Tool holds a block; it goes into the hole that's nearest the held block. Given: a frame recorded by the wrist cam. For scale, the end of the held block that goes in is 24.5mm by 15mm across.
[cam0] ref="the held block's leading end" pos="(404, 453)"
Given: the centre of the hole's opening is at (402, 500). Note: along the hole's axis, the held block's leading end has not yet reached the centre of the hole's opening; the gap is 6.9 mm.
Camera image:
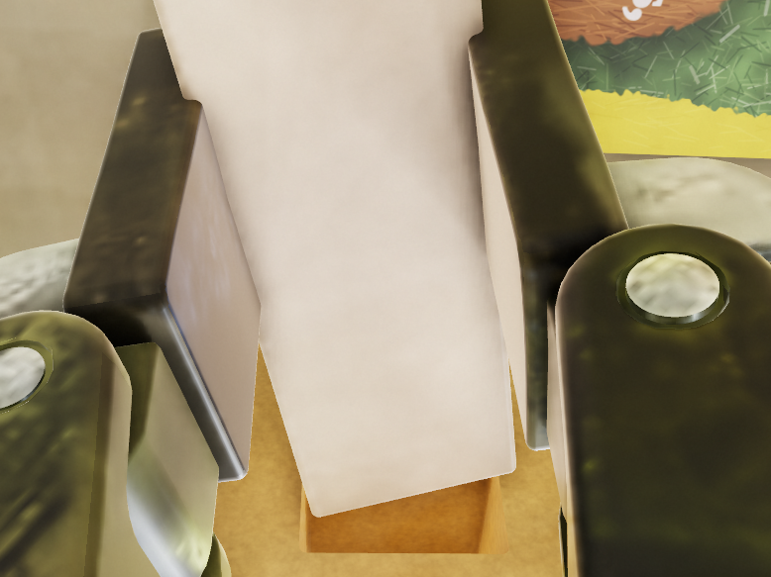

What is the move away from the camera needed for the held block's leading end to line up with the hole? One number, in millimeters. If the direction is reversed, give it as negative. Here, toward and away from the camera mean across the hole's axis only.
-2
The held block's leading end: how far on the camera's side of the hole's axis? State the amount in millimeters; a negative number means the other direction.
-2
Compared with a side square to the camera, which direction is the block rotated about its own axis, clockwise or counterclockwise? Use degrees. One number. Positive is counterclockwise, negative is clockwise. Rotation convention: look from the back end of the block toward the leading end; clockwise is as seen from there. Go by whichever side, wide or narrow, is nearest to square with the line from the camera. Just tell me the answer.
+3.0
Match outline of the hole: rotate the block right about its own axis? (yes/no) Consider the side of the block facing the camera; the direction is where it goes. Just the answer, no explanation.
no
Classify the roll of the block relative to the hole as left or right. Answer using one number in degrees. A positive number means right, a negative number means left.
+8.8
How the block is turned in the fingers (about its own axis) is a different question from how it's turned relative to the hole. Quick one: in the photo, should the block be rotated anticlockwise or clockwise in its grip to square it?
It should be rotated clockwise in its grip.
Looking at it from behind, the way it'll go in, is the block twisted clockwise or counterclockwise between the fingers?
counterclockwise
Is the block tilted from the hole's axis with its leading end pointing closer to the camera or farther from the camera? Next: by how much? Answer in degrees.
1.2° closer
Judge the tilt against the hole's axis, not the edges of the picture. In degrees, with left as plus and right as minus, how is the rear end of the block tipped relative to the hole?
+10.7°
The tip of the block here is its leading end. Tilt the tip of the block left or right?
Left
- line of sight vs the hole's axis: 38.3°
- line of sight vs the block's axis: 43.5°
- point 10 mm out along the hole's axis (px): (406, 448)
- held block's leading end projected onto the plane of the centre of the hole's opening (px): (401, 489)
